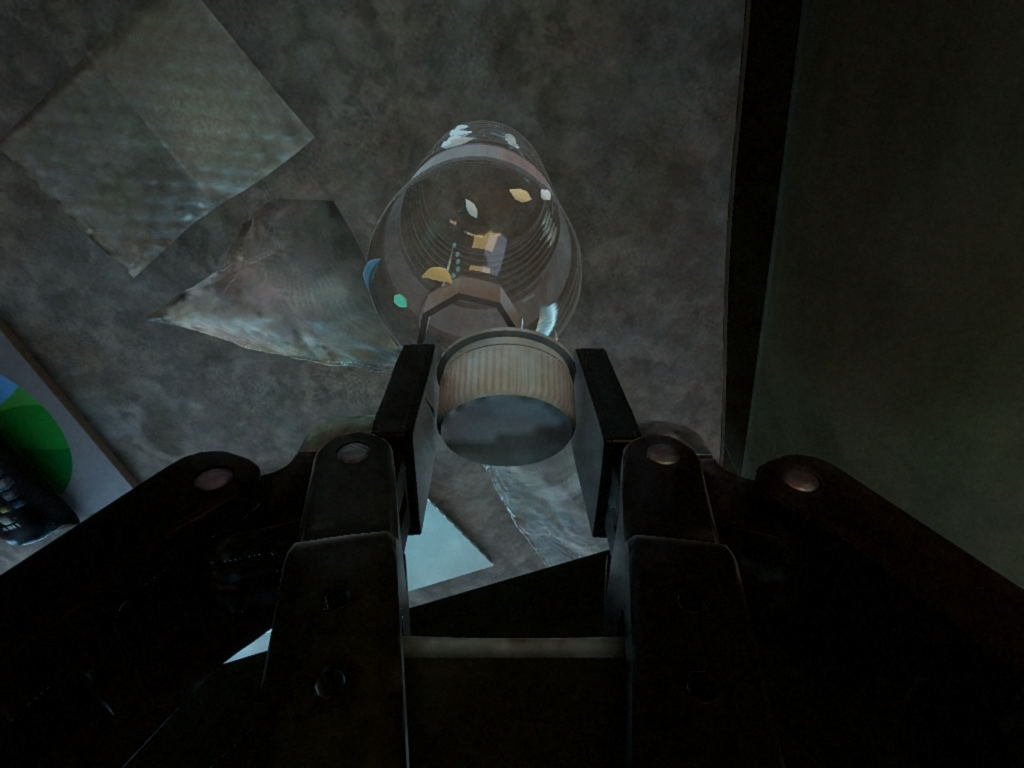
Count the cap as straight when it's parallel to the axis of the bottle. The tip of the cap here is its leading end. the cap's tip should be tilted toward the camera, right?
no

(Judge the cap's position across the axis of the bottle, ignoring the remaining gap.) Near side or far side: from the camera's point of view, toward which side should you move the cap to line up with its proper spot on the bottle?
Near side

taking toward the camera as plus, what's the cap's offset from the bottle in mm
-3.4 mm

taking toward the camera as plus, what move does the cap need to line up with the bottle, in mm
+3.4 mm

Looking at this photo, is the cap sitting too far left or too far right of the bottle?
It's sitting too far right.
